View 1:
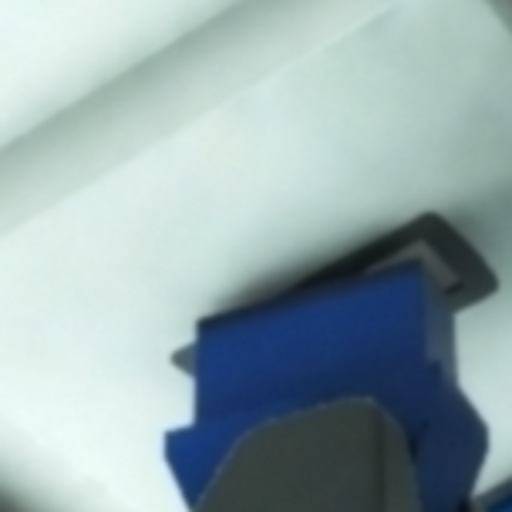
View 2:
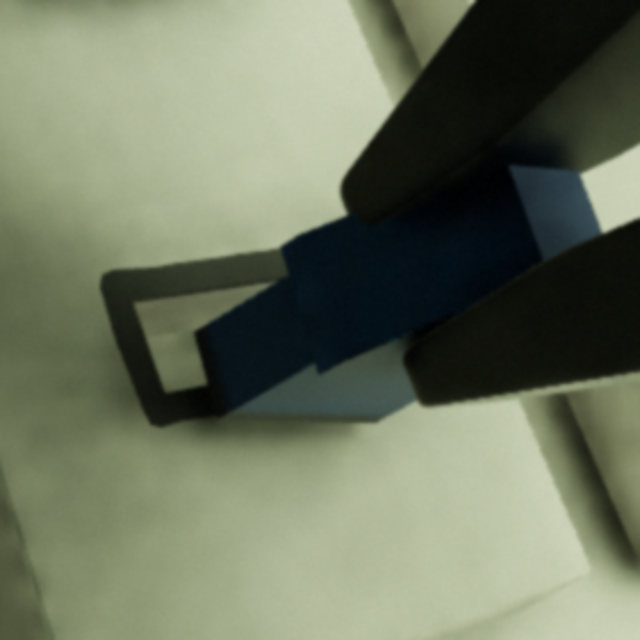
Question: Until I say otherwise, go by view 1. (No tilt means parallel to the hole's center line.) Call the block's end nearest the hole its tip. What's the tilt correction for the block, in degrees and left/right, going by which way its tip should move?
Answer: 12° left

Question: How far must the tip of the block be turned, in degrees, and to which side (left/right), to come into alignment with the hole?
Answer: 12 degrees, left

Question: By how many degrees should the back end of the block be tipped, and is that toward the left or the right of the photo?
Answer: 12°, toward the right.

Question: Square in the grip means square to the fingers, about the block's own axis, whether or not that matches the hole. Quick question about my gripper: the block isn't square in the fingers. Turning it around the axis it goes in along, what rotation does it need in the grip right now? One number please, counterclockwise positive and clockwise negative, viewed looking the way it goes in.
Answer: 5°

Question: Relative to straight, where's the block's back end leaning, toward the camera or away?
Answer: It's leaning away from the camera.

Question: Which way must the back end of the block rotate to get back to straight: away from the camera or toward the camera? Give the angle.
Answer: Toward the camera, 3°

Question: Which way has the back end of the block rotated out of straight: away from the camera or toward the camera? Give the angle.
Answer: Away from the camera, 3°

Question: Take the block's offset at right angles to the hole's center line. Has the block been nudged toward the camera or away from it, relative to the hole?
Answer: Toward it

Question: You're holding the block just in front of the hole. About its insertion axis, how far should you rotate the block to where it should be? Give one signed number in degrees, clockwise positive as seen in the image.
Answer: -6°

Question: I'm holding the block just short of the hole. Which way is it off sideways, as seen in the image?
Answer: Left.
